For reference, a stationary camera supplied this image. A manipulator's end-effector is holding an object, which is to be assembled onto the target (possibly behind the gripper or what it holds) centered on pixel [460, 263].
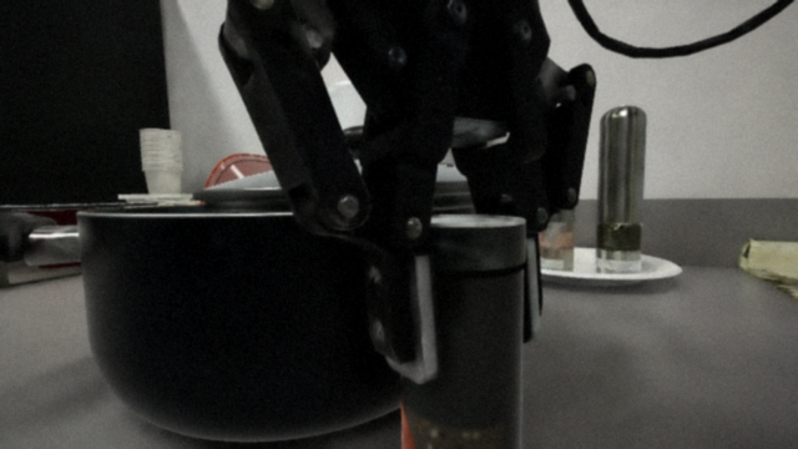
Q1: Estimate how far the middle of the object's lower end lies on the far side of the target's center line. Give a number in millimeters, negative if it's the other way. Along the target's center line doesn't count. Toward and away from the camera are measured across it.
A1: 0.5
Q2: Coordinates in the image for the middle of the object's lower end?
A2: (460, 257)
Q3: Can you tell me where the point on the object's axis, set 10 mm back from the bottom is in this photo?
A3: (460, 227)
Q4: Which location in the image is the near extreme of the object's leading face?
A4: (460, 270)
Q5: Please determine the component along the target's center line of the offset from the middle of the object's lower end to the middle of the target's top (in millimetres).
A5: 2.2 mm
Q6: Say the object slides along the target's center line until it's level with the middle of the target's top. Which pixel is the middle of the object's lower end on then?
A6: (460, 263)
